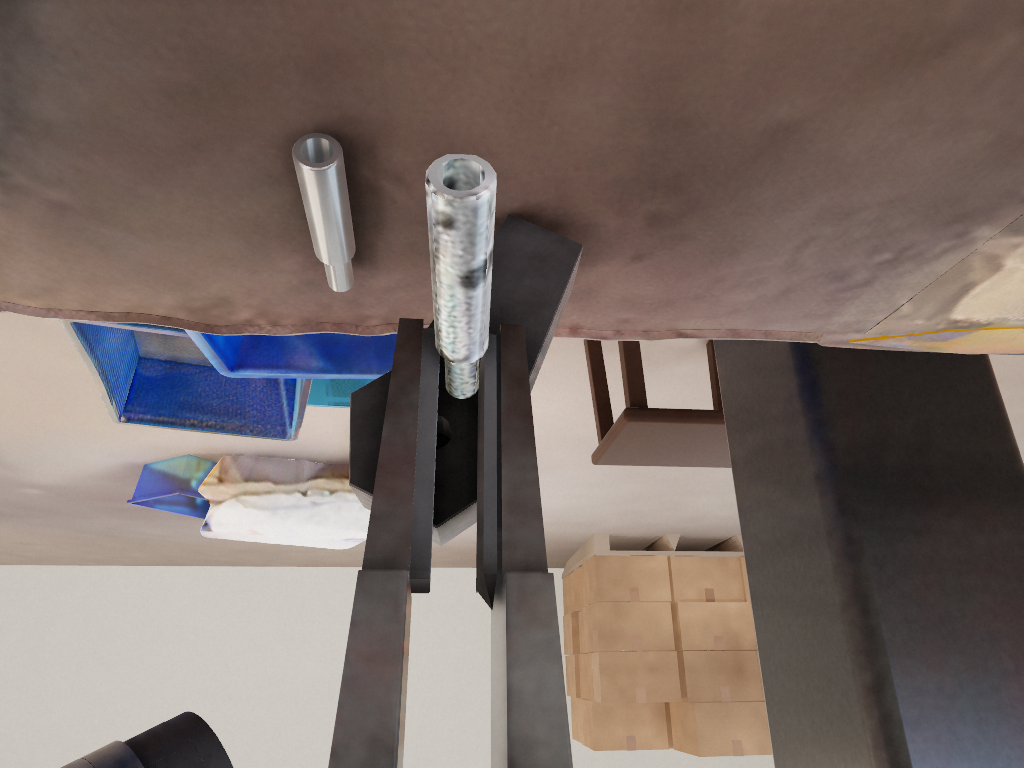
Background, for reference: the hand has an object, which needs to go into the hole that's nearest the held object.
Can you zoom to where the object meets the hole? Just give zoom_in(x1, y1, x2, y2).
zoom_in(310, 240, 570, 500)
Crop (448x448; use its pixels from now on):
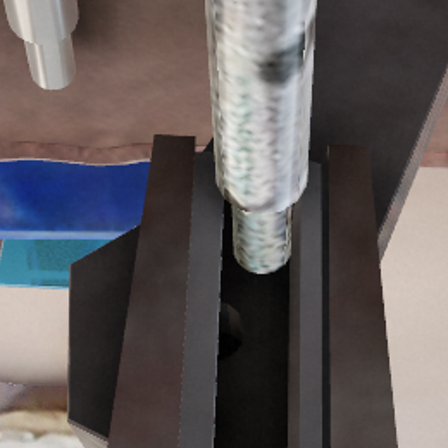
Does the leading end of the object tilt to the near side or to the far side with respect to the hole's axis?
near side
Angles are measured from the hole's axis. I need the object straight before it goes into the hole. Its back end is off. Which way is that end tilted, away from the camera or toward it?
Away from the camera.
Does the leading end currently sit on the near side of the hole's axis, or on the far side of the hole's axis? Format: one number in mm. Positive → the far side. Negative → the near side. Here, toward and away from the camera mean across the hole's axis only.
+6.8
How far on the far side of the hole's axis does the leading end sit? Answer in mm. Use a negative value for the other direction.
+6.8
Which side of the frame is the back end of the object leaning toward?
Right
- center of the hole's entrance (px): x=211, y=330
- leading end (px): x=262, y=252
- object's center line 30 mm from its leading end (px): x=261, y=67
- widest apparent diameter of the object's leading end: 56 px
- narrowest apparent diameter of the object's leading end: 48 px
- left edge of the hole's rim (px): x=179, y=334
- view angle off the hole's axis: 19.5°
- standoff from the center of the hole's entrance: 4.4 mm
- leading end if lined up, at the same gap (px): x=209, y=317
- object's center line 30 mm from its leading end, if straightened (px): x=256, y=112
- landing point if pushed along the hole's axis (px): x=263, y=267
